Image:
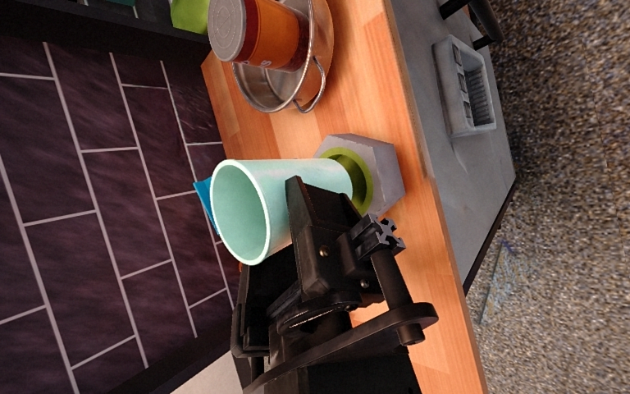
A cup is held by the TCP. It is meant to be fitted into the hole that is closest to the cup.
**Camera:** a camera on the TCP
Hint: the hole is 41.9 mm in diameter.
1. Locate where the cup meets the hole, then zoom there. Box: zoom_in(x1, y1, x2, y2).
zoom_in(190, 70, 430, 310)
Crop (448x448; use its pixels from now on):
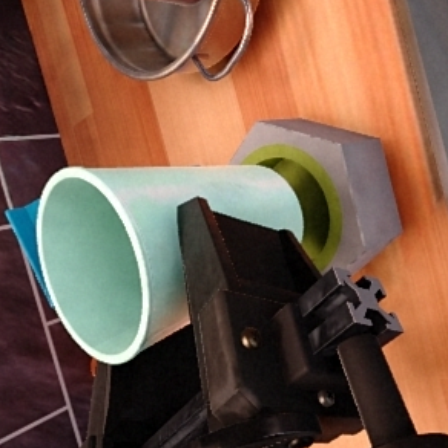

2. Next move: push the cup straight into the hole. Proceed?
Not yet. Shift the cup 2.4 mm farther from the camera. Then slide it straight in.
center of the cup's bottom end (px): [259, 219]
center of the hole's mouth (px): [279, 214]
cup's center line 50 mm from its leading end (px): [140, 253]
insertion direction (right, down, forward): [0.67, -0.22, 0.71]
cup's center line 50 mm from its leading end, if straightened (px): [139, 255]
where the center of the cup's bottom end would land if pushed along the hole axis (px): [284, 212]
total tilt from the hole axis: 1°
